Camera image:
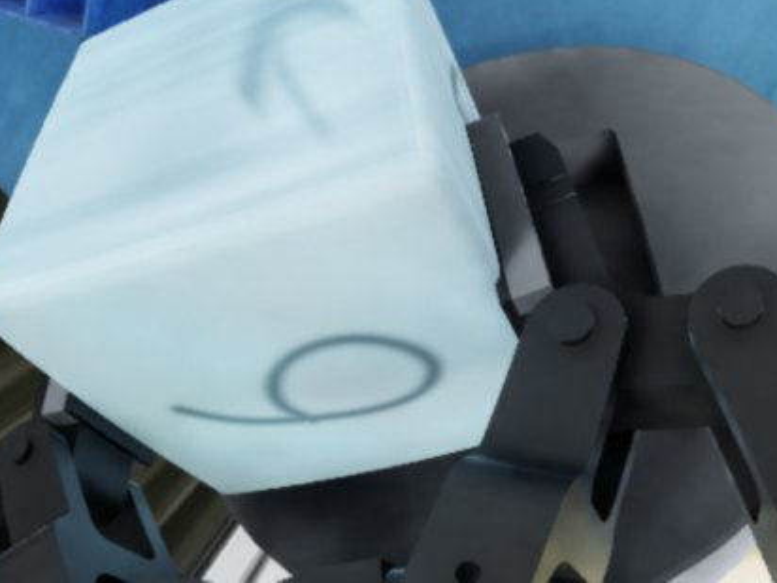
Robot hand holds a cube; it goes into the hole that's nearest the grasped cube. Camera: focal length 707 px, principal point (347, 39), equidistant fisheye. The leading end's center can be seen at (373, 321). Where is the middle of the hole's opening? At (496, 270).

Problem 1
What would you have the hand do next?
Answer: Roll the cube 7° clockwise, as seen from its rear end. Move the cube 29.5 mm right and 7.6 mm farther from the camera. Then guide it straight in.
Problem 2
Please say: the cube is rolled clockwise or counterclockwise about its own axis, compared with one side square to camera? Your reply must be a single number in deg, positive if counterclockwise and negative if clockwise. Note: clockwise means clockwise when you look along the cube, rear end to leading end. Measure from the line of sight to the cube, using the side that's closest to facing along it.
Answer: -25
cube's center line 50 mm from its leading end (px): (262, 167)
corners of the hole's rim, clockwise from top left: (363, 195), (613, 126), (682, 367), (344, 432)
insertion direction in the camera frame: [0.40, 0.77, 0.49]
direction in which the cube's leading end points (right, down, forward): [0.40, 0.77, 0.50]
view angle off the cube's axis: 39°
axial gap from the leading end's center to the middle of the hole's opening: 15.8 mm
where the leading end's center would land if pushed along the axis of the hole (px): (399, 356)
